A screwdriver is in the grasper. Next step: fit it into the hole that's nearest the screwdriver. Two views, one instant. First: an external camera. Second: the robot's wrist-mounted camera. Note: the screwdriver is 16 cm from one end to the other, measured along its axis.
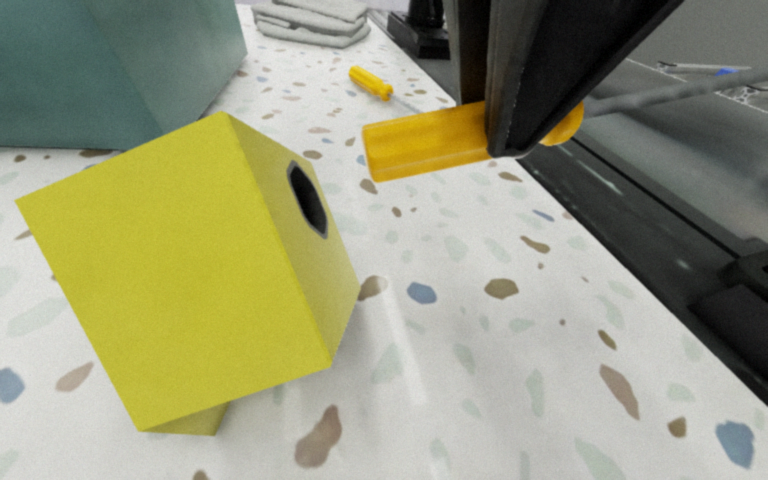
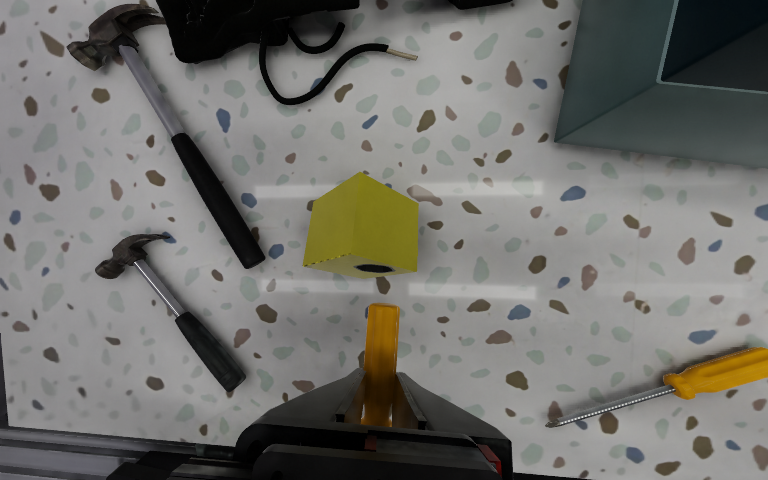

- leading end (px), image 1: [364, 156]
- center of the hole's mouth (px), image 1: [310, 200]
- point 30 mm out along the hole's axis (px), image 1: [402, 164]
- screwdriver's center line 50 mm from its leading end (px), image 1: [515, 125]
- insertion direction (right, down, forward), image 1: [-0.94, 0.35, 0.07]
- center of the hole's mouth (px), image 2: [374, 268]
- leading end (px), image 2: [384, 303]
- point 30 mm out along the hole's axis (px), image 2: [370, 320]
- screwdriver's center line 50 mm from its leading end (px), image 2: [377, 398]
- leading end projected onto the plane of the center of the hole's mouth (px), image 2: [386, 268]
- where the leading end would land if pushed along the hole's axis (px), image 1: [305, 180]

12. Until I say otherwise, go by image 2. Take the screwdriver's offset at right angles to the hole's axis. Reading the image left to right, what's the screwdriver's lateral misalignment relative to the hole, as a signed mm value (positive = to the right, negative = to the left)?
+7 mm

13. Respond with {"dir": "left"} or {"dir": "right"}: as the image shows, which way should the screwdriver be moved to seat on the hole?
{"dir": "left"}

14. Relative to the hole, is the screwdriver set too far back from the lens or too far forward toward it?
Too far forward toward the lens, 3 mm.

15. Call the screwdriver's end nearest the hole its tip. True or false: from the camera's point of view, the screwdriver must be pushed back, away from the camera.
True

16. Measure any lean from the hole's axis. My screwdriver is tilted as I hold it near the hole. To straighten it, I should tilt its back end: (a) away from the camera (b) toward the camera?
b
